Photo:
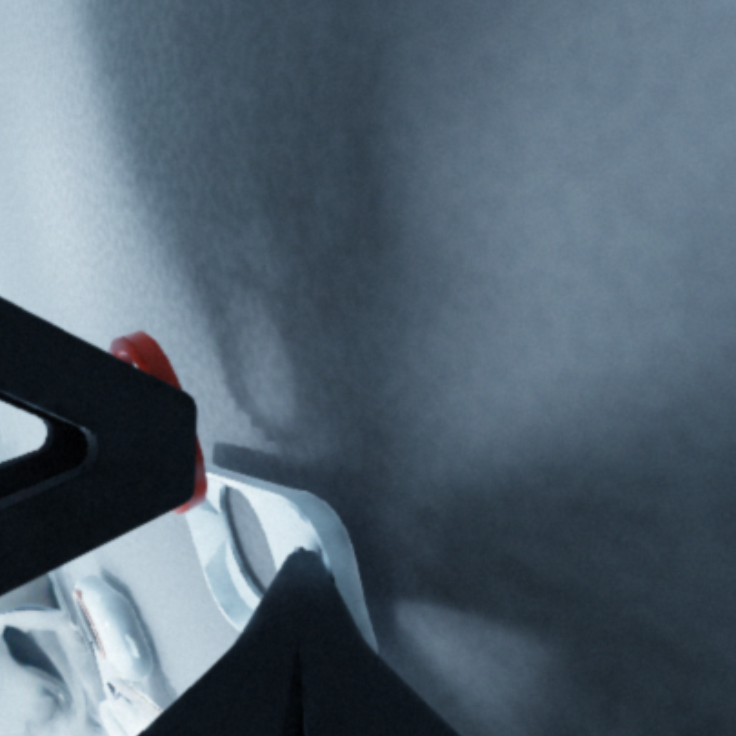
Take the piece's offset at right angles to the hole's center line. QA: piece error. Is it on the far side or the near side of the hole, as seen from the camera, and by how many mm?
Near side, 13.4 mm
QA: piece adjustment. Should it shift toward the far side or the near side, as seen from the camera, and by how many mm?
Far side, 13.4 mm
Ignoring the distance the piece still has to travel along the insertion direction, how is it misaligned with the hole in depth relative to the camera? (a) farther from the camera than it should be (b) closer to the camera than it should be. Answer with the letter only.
b
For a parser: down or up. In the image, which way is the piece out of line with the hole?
up
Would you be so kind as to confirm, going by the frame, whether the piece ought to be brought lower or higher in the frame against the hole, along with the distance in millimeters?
Lower, 28.7 mm
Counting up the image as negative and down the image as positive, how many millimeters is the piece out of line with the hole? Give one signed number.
-28.7 mm
